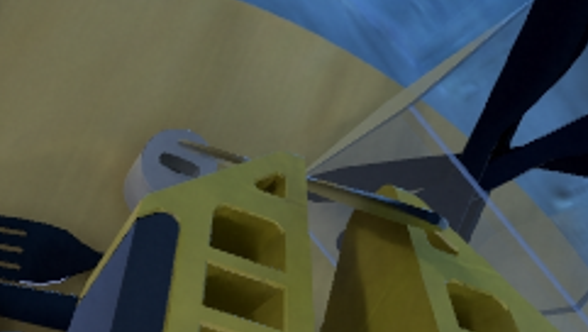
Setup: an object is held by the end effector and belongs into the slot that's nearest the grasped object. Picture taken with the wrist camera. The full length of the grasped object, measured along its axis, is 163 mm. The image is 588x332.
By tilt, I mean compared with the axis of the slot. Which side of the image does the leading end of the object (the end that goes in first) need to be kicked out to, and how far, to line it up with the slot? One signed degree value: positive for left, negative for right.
2°
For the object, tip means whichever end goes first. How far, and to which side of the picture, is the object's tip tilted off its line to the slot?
2° to the right
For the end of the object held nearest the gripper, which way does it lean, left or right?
left
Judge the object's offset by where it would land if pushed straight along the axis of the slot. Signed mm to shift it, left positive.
-1.4 mm
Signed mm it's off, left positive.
1.4 mm
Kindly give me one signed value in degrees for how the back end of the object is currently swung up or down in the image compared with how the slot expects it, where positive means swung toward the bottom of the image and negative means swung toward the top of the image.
+22°
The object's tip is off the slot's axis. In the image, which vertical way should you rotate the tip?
Down
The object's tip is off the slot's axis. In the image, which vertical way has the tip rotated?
Up
